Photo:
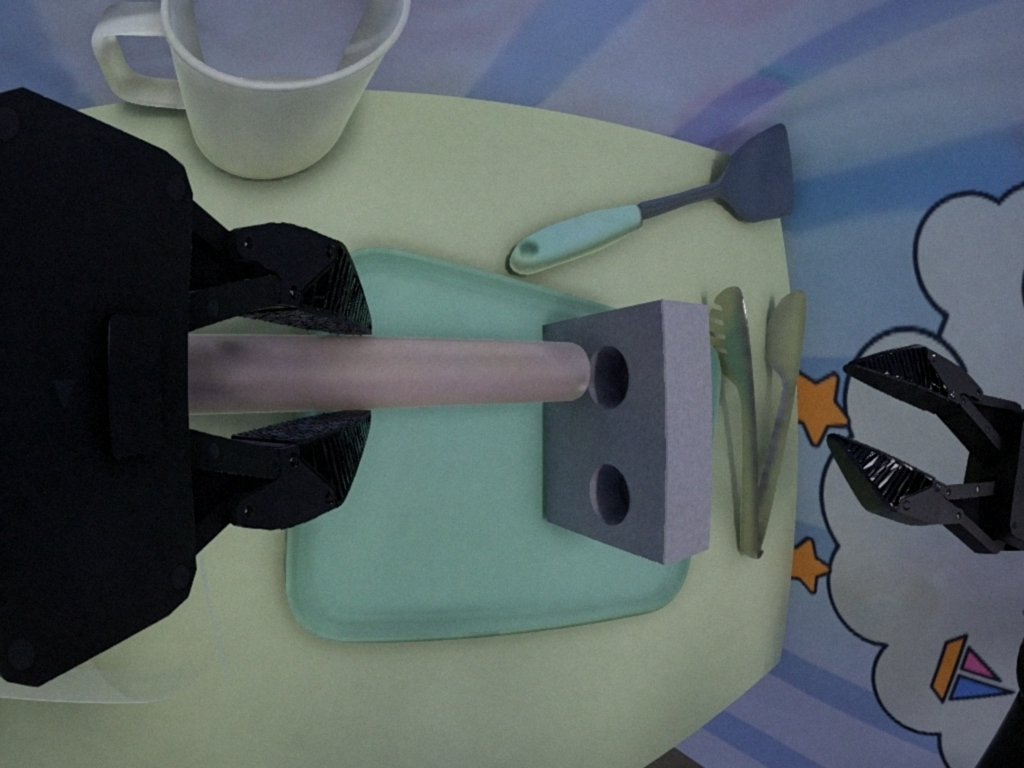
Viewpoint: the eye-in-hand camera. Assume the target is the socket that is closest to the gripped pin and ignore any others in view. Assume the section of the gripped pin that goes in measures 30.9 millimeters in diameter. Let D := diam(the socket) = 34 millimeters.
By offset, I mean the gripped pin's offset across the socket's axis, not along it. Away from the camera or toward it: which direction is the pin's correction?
Toward the camera.
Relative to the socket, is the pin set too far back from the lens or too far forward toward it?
Too far back from the lens, 11.0 mm.
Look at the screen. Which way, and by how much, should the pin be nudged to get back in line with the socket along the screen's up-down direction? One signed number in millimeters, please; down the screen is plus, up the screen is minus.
+3.4 mm
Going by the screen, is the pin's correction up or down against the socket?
The correction is down on the screen.
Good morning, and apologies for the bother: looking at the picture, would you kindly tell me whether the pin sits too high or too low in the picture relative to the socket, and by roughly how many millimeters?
Too high, by 3.4 mm
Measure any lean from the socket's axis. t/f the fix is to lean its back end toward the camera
false
